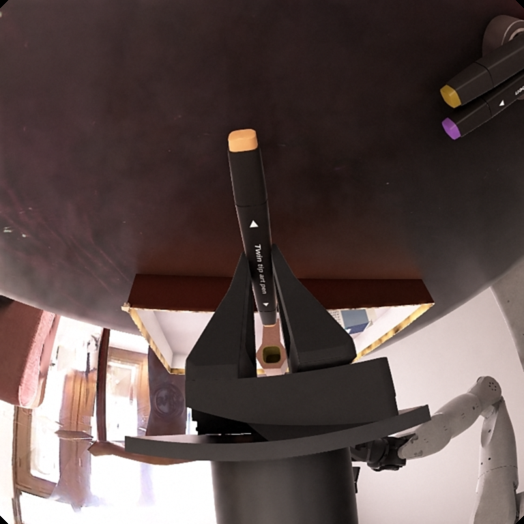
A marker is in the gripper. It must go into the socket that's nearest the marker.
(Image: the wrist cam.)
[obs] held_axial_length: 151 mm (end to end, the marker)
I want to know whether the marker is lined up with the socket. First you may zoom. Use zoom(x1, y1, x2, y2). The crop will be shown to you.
zoom(230, 290, 330, 390)
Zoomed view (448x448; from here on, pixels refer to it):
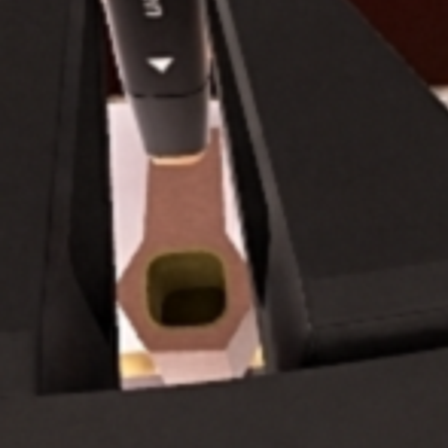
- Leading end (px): x=176, y=140
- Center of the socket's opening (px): x=185, y=288
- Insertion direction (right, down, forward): [0.12, 0.60, 0.79]
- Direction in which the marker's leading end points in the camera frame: [0.09, 0.64, 0.76]

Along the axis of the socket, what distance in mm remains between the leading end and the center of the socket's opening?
Unclear from this far: about 68 to 98 mm. A closer look would settle it.
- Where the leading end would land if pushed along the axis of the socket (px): x=210, y=276
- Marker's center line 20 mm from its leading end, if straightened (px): x=165, y=93

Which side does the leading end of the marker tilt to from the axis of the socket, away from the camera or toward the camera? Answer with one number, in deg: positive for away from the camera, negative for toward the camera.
-3

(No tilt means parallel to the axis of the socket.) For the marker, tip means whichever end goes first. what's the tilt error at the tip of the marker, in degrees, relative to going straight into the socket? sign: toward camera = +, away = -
+3°

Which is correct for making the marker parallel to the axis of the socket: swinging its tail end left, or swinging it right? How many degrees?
3° left
